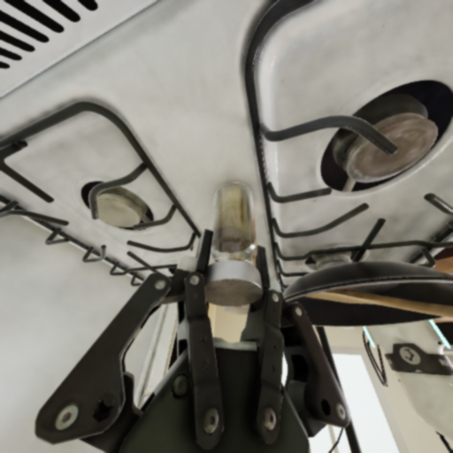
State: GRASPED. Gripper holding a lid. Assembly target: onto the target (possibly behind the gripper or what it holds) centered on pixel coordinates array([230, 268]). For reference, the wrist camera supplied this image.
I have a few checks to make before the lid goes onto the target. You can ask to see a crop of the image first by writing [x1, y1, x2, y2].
[180, 230, 280, 330]
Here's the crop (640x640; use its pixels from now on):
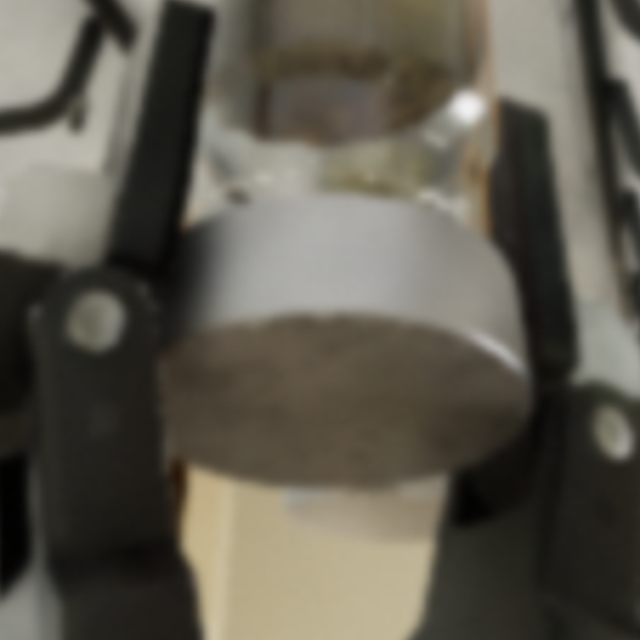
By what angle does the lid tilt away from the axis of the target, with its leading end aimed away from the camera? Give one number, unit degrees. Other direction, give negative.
6
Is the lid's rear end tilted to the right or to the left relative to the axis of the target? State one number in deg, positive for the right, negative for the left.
3
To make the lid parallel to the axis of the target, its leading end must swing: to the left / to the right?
right
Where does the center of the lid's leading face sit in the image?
(326, 299)
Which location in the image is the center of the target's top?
(327, 248)
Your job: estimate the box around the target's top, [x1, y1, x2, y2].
[171, 167, 490, 312]
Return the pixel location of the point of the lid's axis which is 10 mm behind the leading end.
(327, 381)
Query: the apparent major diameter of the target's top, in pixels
319
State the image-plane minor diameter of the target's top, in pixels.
142
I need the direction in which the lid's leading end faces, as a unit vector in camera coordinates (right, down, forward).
[0.01, -0.68, 0.73]
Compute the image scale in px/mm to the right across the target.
8.2
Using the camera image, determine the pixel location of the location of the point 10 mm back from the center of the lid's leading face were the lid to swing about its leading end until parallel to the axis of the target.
(322, 385)
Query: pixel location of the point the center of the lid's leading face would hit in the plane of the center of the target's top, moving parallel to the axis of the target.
(327, 255)
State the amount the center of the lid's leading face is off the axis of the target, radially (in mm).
2
